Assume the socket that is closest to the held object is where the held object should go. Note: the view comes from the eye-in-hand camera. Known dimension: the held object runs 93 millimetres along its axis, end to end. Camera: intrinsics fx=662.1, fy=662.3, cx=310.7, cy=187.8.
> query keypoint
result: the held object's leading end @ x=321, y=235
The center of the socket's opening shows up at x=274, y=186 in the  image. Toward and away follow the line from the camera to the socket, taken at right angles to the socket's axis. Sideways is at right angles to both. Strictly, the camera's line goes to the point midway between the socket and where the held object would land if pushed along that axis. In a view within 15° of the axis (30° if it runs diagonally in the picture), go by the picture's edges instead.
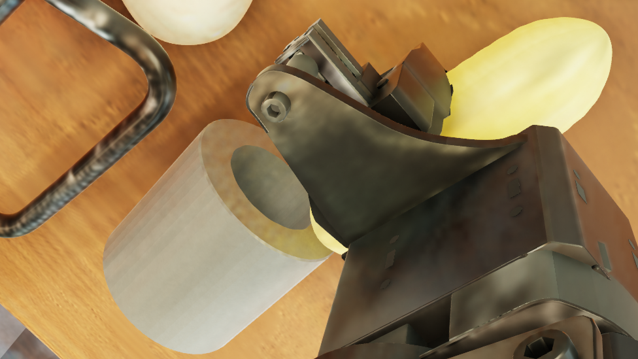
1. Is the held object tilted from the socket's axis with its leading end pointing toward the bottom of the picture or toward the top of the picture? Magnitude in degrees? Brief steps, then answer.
Leading end at x=321, y=235
50 mm back along its center line: x=456, y=138
If it were straight, that would be at x=446, y=125
The difference has a component of 15.4 px toward the bottom of the picture
At about 3.83 px/mm, that's 15.4 / 3.83 = 4.0 mm
Its rear end leans asin(4.0 / 50) = 5° that way, so its leading end points toward the top of the picture
Answer: Up, 5°
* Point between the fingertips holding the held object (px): x=444, y=126
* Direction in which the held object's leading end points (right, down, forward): [-0.70, 0.54, 0.47]
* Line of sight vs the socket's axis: 60°
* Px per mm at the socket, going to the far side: 1.7
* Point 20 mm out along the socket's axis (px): x=317, y=143
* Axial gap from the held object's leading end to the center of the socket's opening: 1.8 mm
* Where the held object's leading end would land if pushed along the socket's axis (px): x=317, y=238
